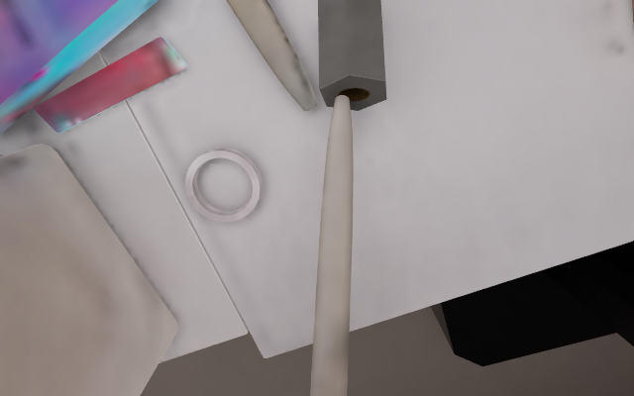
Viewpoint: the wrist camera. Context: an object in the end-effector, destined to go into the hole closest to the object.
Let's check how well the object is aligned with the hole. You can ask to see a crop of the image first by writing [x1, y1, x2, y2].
[280, 70, 400, 190]
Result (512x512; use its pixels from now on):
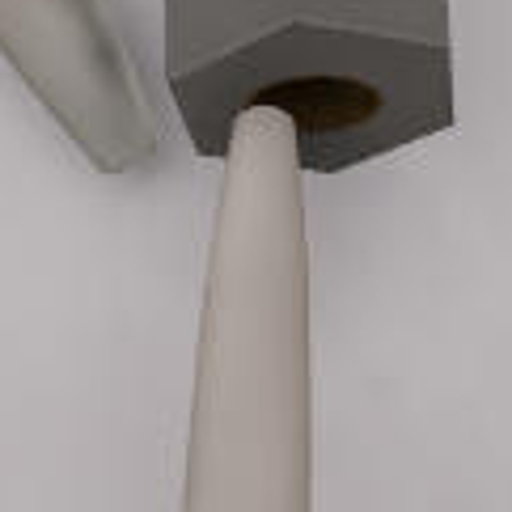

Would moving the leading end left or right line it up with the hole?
right

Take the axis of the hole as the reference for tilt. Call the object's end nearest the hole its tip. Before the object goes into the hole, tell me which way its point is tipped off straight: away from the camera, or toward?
Away

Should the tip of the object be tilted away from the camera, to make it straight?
No

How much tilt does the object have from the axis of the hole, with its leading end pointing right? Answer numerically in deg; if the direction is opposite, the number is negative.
3

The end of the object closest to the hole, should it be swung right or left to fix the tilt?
It should be swung left.

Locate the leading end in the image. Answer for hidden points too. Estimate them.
(264, 114)

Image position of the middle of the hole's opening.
(314, 104)

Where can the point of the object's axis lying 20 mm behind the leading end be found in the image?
(258, 255)

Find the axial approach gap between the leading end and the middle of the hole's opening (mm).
1

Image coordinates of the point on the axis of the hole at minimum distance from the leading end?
(315, 113)

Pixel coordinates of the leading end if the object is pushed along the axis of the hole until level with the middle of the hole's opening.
(264, 105)
